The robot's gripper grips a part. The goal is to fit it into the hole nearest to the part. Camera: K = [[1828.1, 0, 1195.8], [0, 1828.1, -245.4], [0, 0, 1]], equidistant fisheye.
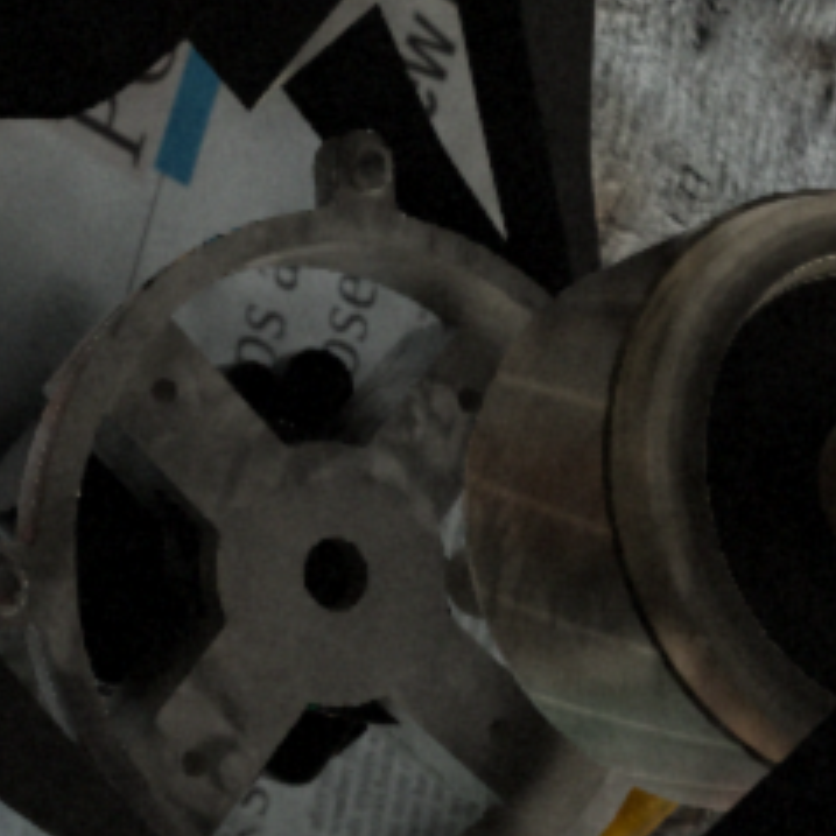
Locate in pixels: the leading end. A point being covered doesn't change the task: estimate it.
(480, 580)
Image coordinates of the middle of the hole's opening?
(336, 574)
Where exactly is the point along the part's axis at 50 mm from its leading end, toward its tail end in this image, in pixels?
(766, 519)
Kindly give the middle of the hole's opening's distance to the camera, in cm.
21.4 cm
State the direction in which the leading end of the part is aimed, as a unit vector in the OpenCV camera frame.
[-0.73, 0.43, 0.53]
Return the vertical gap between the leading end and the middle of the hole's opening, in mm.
30.5 mm
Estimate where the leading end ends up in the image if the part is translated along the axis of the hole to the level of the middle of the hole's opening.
(333, 571)
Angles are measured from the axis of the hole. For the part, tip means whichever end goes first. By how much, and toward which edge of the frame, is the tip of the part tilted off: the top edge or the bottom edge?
6° toward the bottom edge
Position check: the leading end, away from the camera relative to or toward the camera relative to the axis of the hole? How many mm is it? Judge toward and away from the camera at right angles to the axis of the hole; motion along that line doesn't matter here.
toward, 0.3 mm
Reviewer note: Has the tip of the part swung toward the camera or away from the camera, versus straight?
The tip has swung 7° away from the camera.
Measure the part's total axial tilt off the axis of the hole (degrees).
9 deg
